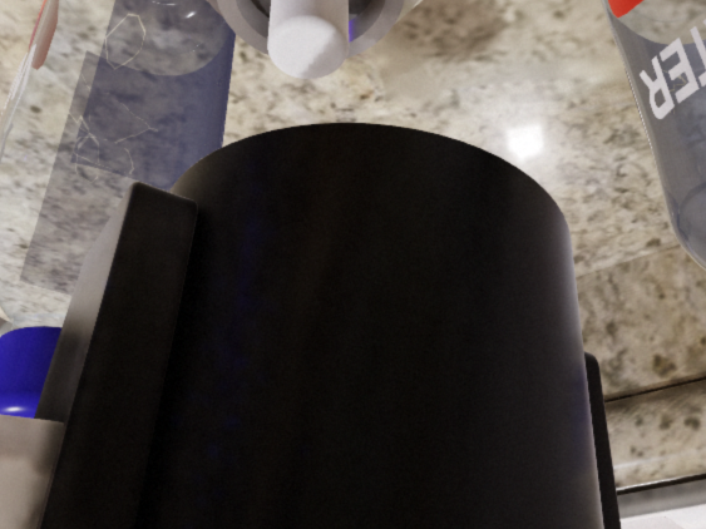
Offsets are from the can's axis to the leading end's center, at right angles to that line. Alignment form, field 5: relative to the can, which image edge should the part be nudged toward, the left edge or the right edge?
Left edge
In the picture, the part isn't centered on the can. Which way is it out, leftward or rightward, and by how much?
Rightward, 7.4 mm
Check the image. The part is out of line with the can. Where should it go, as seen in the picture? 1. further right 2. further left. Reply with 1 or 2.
2
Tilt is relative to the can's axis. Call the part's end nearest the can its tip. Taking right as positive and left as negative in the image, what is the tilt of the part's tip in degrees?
4°
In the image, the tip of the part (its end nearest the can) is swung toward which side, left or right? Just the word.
right
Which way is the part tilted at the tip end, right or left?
Right
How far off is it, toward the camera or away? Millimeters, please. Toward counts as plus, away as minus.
-6.1 mm
